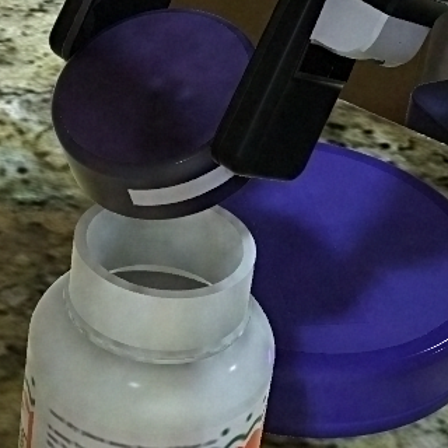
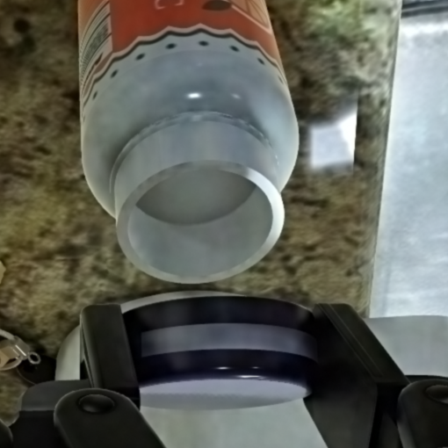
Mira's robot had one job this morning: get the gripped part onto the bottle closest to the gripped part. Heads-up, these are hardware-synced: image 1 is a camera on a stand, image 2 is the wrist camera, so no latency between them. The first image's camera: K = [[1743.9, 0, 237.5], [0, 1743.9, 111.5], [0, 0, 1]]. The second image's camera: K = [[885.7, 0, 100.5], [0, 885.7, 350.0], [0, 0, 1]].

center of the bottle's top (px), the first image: (165, 242)
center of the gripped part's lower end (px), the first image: (172, 135)
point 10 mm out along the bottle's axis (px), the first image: (171, 200)
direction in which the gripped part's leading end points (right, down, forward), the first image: [0.19, 0.63, 0.75]
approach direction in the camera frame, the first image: [-0.13, 0.85, 0.51]
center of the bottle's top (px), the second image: (200, 226)
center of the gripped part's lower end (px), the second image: (211, 322)
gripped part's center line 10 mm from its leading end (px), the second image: (213, 372)
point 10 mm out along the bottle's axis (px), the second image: (204, 259)
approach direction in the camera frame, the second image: [-0.03, -0.78, 0.63]
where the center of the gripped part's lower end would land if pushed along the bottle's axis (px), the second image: (198, 233)
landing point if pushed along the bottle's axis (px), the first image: (158, 245)
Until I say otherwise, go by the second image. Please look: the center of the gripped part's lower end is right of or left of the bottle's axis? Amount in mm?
left, 0.5 mm
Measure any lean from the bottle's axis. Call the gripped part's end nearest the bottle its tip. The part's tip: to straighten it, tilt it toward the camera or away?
Away, by 26°.
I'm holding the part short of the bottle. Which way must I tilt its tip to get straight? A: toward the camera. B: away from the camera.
B
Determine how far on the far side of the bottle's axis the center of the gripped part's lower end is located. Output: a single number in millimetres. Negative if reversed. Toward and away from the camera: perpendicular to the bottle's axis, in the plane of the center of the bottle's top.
1.9
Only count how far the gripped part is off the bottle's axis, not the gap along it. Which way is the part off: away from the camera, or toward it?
away
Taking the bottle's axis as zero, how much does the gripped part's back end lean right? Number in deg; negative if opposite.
-6
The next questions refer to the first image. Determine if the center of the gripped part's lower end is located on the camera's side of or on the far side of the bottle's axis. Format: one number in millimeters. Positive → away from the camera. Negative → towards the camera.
-1.5
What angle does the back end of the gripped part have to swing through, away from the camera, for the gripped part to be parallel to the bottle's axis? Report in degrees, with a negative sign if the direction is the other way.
20
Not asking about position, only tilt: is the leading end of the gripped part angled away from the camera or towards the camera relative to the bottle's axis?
away
